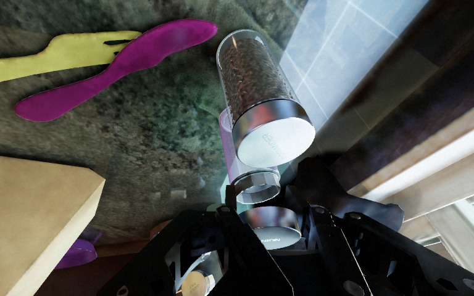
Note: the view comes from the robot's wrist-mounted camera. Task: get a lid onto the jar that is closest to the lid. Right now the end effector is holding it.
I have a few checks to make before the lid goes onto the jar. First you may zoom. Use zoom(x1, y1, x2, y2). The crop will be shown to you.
zoom(200, 150, 330, 280)
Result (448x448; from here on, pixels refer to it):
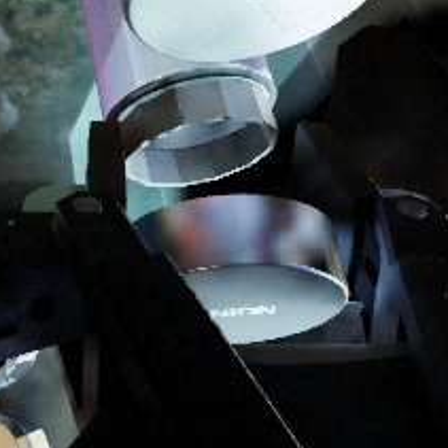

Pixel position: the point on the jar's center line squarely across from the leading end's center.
(229, 262)

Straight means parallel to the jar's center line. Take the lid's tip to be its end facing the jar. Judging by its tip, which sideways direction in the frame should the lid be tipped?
Left

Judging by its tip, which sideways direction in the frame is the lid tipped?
Right

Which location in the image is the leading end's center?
(223, 244)

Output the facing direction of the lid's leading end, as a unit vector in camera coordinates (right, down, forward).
[-0.03, -0.74, 0.68]

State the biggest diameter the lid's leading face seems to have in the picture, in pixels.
219 px

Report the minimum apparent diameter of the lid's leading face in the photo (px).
90 px

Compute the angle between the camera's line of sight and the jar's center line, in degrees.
68 degrees

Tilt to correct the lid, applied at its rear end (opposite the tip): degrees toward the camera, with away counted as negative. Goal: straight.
-8°

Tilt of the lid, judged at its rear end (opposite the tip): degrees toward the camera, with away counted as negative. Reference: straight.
8°

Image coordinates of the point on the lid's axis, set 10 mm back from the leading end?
(230, 296)

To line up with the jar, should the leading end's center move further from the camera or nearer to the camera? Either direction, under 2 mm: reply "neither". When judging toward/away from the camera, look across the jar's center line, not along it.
further

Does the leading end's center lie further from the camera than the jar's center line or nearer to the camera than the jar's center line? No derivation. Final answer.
nearer

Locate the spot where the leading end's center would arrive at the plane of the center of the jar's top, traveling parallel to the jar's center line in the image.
(194, 130)

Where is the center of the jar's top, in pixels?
(201, 154)
